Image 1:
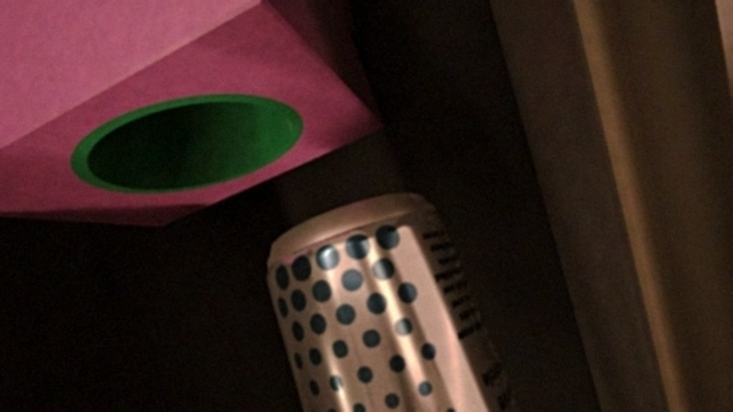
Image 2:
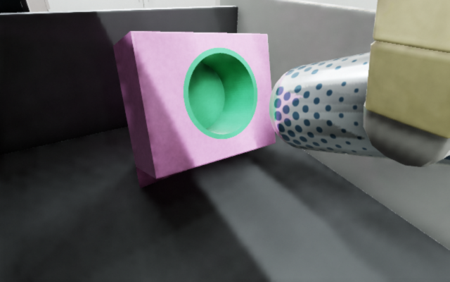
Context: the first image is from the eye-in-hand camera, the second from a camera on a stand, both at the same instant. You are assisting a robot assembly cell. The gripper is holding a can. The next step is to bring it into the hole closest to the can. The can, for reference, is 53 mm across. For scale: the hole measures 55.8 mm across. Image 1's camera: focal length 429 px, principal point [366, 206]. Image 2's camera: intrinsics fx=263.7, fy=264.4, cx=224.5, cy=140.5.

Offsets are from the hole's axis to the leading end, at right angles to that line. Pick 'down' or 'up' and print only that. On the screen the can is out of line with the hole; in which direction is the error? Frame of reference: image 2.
down
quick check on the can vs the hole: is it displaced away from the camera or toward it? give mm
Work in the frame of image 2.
away from the camera, 32.9 mm
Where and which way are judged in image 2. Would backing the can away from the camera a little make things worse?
Yes
